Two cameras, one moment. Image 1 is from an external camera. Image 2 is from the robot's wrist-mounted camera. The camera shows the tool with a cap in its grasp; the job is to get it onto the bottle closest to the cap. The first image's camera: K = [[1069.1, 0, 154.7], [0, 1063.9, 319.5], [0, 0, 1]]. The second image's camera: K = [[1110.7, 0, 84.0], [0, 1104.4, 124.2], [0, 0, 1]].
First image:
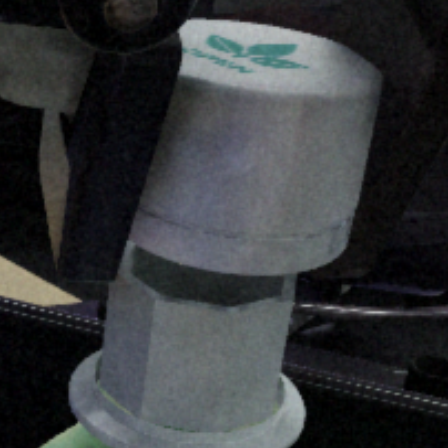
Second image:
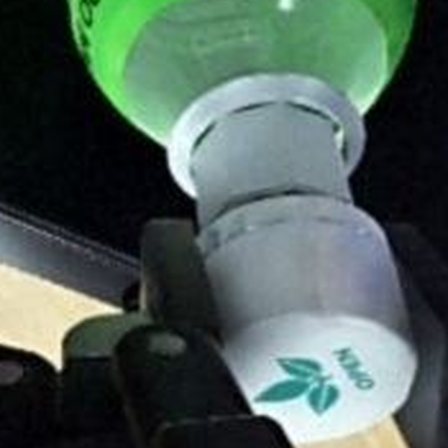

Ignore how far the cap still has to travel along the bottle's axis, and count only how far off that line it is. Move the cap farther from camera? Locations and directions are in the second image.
Yes
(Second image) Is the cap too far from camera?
No
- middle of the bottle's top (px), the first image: (206, 268)
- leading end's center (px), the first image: (227, 221)
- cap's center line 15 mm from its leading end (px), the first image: (246, 102)
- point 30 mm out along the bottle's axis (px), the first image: (241, 30)
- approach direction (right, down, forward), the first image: [-0.11, 0.88, 0.45]
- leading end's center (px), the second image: (284, 264)
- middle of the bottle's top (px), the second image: (280, 237)
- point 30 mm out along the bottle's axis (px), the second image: (308, 410)
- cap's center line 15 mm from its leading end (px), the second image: (300, 348)
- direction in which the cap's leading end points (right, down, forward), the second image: [-0.01, -0.67, 0.75]
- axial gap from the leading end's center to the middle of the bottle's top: 7.7 mm
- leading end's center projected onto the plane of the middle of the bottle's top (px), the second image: (278, 224)
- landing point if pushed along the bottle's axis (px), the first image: (218, 277)
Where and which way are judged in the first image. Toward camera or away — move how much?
2.4 mm away from the camera.
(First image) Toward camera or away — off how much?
2.4 mm toward the camera.
